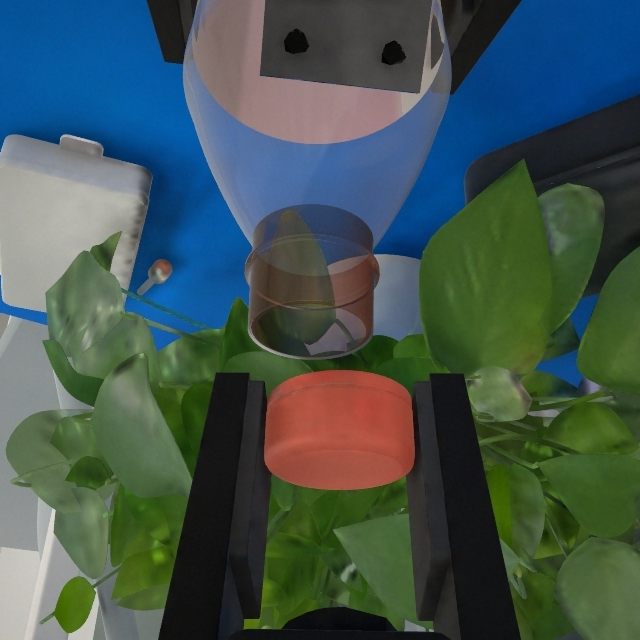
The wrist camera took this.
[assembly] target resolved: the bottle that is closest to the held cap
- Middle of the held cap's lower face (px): [339, 400]
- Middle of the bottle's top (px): [310, 332]
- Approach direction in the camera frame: [0.02, -0.87, 0.50]
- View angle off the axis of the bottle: 61 deg
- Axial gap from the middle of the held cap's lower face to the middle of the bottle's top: 10.4 mm
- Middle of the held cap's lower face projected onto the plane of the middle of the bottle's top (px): [339, 355]
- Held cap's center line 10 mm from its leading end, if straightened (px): [339, 447]
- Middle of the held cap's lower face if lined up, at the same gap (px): [308, 379]

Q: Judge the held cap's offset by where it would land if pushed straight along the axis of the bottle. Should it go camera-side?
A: Yes.

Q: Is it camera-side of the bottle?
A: No.

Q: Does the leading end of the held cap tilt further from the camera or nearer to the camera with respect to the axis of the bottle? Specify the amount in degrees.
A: 1 deg further

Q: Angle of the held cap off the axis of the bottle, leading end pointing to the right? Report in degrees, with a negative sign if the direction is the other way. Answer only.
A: -1
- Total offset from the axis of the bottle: 11.8 mm
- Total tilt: 1 deg
